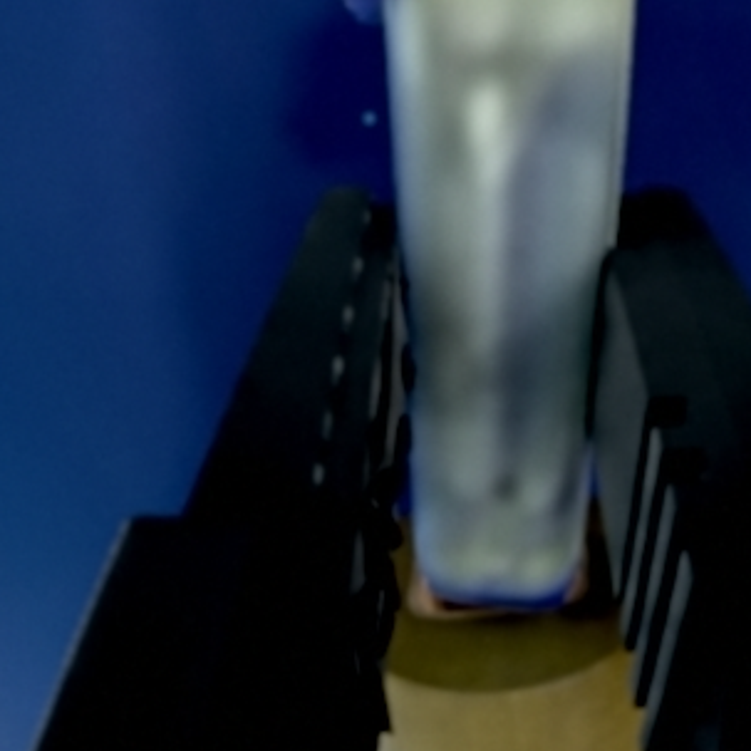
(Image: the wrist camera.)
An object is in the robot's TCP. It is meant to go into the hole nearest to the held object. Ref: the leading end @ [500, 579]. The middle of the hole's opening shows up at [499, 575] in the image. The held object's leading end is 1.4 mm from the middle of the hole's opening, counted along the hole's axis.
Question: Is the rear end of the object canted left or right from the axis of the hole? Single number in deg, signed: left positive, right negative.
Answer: -5.9
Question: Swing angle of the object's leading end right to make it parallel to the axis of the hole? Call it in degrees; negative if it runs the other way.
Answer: 5.9
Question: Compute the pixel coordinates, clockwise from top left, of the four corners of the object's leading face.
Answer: [440, 540], [571, 554], [564, 620], [425, 605]
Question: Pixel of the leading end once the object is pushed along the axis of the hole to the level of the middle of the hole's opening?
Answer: [501, 591]
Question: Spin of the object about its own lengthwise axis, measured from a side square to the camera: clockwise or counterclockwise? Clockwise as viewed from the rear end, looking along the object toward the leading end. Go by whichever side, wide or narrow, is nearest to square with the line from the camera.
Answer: clockwise
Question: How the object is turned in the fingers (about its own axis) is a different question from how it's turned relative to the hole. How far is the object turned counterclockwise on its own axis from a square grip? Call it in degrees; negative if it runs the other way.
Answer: -9.2
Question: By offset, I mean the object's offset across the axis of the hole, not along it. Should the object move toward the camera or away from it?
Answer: away
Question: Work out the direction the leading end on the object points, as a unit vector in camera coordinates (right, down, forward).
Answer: [-0.01, 0.80, 0.59]
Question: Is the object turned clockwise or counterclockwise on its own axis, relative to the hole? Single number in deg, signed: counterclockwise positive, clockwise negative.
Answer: -7.8
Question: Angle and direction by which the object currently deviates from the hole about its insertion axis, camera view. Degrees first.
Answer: 7.8° clockwise
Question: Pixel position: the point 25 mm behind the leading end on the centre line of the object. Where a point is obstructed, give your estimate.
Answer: [502, 373]
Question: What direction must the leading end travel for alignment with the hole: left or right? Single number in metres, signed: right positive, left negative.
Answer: 0.000
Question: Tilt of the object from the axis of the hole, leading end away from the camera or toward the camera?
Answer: away
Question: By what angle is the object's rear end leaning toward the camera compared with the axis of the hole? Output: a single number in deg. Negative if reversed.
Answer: 12.6
